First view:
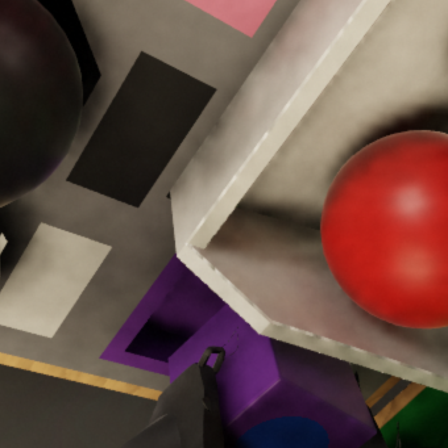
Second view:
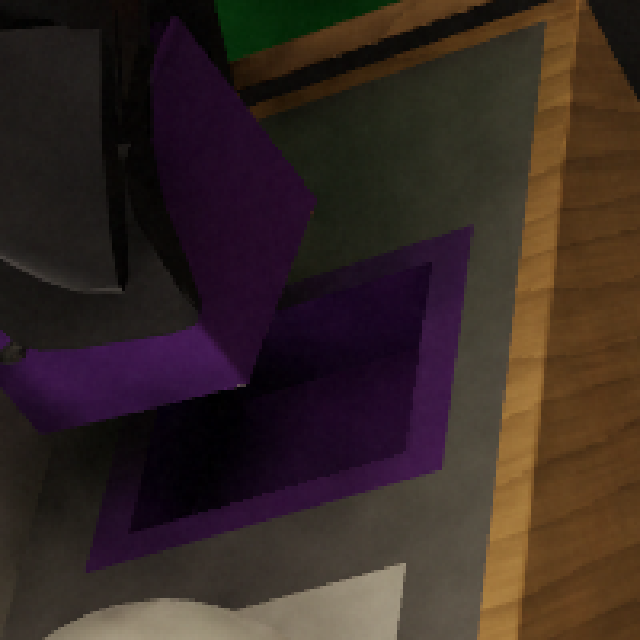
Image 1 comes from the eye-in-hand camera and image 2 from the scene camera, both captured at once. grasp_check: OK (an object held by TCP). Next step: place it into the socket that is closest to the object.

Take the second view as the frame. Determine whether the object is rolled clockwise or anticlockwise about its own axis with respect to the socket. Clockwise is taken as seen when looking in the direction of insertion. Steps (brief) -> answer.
Across its leading end, its midline runs from (79, 347) to (287, 291)
Matched to the socket, that would run from (73, 363) to (292, 274)
So it's rolled about 11° clockwise
Answer: Clockwise
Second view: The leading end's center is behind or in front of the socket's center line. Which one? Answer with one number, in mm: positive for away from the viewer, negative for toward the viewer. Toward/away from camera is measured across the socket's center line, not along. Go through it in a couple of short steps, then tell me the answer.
The second view: leading end at (181, 320), socket at (283, 396)
The first view: leading end at (254, 345), socket at (214, 326)
Let g be the gap along the axis, d the offset away from the second view's camera, and s the offset to the right in the second view
s ≈ -3.9 mm
In the second view it looks 9.9 mm out along the axis: 0.85 g + 0.53 d = 9.9
In the first view it looks 6.3 mm across the axis (right is positive): 0.98 d - 0.19 s = 6.3
Solving: g = 8.1 mm, d = 5.7 mm
Answer: 5.7
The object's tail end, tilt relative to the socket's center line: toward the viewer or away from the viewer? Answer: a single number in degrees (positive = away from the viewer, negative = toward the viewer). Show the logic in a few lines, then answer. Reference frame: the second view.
If it were straight, the object would be seen about 60° from end-on
It's seen about 60° from end-on
Its tail end leans 60 - 60 = 0°
Answer: 0
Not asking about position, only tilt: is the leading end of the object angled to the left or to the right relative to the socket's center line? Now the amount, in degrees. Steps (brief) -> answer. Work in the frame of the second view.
Leading end at (181, 320)
10 mm back along its center line: (114, 237)
If it were straight, that would be at (125, 230)
The difference has a component of 12.5 px to the left
At about 12.17 px/mm, that's 12.5 / 12.17 = 1.0 mm
Its tail end leans asin(1.0 / 10) = 6° that way, so its leading end points to the right
Answer: Right, 6 degrees
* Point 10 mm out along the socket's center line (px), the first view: (221, 370)
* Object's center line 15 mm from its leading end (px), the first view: (270, 413)
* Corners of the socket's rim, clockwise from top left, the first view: (191, 261), (306, 303), (234, 381), (122, 350)
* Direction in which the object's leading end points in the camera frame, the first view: [-0.19, -0.50, 0.85]
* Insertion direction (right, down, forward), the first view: [-0.18, -0.58, 0.79]
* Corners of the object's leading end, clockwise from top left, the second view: (117, 257), (322, 199), (251, 388), (39, 440)
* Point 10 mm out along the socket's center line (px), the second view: (228, 307)
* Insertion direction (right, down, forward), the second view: [0.48, 0.74, 0.47]
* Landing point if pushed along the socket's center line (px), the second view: (224, 390)
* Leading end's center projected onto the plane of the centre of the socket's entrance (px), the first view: (246, 311)
